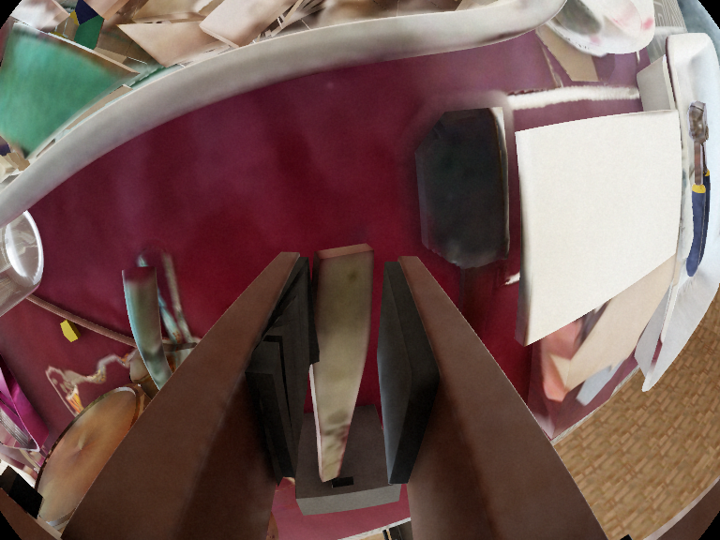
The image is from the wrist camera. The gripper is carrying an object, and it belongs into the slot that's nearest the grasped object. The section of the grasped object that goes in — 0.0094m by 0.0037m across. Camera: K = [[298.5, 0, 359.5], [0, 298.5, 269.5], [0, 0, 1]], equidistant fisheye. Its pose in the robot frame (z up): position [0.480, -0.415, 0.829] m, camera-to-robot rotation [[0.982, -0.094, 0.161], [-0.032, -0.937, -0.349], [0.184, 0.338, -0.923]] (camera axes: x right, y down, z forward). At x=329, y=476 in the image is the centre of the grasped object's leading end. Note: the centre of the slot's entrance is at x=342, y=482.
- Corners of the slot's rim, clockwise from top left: x=331, y=479, x=352, y=476, x=354, y=484, x=332, y=487
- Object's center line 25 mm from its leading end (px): x=330, y=454
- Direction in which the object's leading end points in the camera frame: [-0.10, 0.88, 0.47]
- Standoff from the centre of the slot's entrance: 5 mm
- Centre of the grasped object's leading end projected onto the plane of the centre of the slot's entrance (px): x=330, y=480
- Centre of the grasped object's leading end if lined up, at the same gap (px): x=342, y=477
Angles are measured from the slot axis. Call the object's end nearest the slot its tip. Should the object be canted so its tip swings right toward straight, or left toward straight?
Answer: Right
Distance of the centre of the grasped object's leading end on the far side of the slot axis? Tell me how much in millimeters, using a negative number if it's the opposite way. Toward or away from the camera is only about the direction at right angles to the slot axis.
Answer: 2
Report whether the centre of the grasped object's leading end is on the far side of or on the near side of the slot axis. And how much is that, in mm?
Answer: Far side, 2 mm
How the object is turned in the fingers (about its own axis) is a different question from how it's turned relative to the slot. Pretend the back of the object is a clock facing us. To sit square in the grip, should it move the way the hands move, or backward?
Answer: It should move the way the hands move, 27°.
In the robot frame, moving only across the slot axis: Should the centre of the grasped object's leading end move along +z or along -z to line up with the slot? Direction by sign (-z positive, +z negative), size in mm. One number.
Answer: -2
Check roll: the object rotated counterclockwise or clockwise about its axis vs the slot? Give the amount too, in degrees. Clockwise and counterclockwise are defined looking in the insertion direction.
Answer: Counterclockwise, 17 deg
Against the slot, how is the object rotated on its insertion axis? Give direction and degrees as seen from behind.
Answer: Anticlockwise 17°
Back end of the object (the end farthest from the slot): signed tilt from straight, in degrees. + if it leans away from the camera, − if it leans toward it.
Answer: -9°
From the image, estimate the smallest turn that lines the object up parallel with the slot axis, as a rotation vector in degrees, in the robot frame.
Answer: [-9, 0, 6]
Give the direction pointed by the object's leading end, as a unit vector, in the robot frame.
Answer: [-0.10, -0.98, -0.15]
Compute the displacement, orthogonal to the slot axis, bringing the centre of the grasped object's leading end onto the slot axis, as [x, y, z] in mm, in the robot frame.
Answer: [5.8, 0.0, 1.7]
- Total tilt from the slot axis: 11 deg
